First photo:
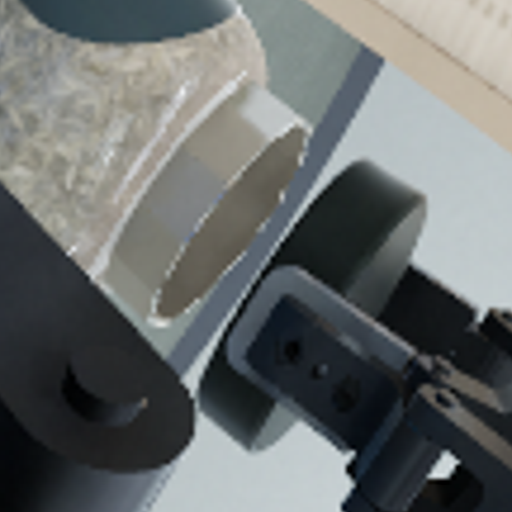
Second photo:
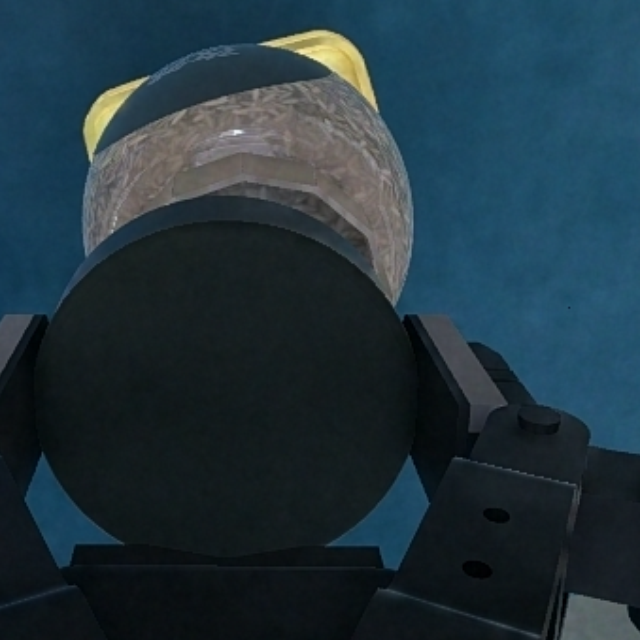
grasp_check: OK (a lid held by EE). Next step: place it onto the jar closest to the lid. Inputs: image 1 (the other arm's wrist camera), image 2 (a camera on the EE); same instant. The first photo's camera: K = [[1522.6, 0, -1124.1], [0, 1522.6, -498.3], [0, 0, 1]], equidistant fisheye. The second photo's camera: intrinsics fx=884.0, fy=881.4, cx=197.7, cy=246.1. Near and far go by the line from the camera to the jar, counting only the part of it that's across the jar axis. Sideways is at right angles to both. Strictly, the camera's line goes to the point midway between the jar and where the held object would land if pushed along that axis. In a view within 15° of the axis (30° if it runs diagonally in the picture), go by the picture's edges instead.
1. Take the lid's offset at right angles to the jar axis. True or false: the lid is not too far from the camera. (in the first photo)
True
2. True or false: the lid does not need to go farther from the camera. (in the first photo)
False
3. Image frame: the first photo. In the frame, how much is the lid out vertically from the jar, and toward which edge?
2 mm, toward the bottom edge
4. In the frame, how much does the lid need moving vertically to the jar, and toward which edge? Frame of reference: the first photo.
2 mm, toward the top edge
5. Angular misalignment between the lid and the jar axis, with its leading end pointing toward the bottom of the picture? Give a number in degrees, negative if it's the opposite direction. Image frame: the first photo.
5
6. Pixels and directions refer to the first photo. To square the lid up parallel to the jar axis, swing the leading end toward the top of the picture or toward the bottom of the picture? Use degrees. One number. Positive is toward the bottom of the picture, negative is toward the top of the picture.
-5
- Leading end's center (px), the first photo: (284, 284)
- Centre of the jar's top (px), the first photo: (233, 225)
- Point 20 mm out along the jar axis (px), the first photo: (291, 276)
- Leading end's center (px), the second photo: (224, 360)
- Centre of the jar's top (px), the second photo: (253, 306)
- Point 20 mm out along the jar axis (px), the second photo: (257, 353)
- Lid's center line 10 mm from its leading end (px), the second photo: (224, 384)
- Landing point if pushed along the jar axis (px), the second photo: (223, 309)
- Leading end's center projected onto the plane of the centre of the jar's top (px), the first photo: (223, 230)
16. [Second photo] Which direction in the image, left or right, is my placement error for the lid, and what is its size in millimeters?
Left, 6 mm
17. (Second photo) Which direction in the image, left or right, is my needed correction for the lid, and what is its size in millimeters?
Right, 6 mm
